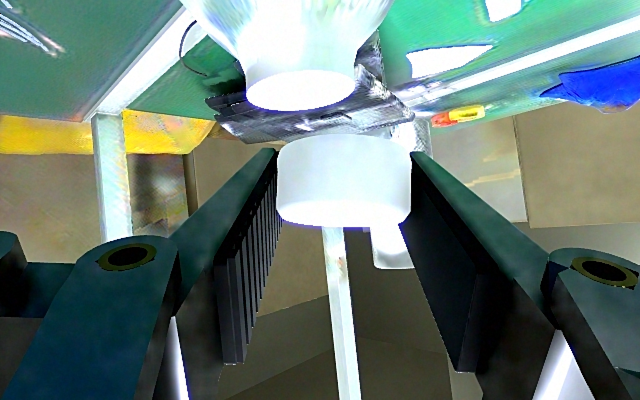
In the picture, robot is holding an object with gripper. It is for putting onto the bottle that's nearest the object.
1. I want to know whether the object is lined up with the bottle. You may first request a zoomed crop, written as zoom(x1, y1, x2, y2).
zoom(140, 0, 460, 320)
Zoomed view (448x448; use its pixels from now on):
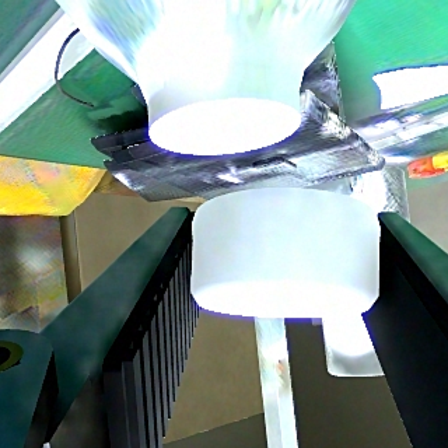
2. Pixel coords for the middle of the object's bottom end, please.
[285, 221]
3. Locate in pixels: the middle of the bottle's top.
[225, 130]
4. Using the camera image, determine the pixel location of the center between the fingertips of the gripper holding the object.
[281, 257]
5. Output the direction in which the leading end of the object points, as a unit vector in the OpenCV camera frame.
[0.03, -0.98, 0.19]
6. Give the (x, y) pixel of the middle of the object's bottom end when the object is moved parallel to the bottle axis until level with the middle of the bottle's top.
[274, 124]
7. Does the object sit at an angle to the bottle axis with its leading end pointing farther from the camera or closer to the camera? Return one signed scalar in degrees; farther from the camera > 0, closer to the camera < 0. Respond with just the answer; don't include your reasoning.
+8.3
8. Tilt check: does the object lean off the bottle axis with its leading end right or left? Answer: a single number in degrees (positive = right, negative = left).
+7.7
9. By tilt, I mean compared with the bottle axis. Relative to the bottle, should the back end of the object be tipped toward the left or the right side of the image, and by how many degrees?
Toward the right side, 7.7 degrees
